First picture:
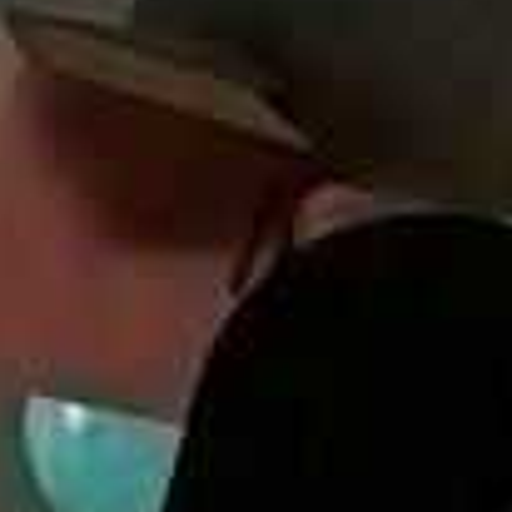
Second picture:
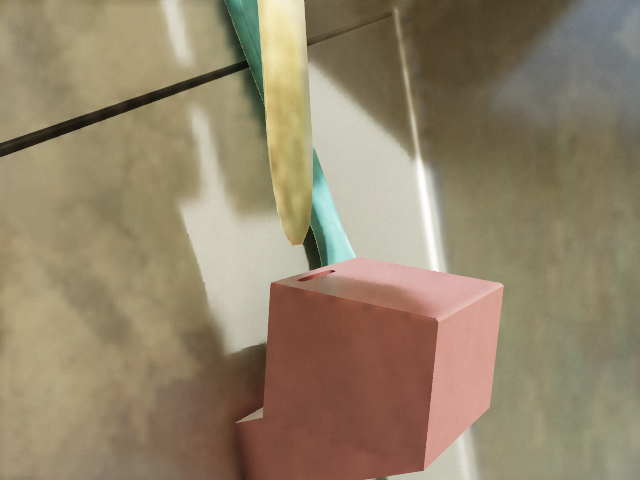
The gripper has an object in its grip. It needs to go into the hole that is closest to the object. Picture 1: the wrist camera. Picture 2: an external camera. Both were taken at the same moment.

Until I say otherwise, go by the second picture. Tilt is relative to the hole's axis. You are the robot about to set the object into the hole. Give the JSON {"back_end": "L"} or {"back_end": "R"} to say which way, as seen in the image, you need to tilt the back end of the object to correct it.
{"back_end": "R"}
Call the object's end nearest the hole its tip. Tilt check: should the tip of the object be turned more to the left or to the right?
left
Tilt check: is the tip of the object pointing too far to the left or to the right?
right
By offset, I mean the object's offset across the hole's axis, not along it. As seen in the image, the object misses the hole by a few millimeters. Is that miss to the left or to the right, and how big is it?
To the left, 5.0 mm
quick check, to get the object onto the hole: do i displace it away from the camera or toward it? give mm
away from the camera, 5.6 mm
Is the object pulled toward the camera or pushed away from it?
pulled
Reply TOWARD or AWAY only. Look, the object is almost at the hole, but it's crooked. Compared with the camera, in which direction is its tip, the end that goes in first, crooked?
TOWARD
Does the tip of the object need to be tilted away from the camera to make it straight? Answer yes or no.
yes
